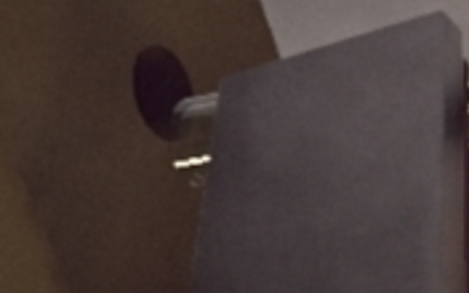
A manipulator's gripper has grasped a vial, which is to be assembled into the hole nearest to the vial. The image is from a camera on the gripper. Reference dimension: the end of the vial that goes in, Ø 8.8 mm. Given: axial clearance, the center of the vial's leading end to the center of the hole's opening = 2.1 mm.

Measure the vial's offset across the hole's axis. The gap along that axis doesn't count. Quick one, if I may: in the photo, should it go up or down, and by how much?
Up, 5 mm

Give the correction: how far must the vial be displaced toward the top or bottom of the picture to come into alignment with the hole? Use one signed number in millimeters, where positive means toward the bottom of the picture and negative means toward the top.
-5 mm

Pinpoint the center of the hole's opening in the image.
(164,93)

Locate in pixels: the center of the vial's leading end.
(192,143)

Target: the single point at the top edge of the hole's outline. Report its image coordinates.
(151,44)

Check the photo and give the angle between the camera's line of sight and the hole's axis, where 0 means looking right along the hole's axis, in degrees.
54.6 deg

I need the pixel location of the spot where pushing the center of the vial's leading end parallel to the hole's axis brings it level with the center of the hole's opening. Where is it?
(174,147)
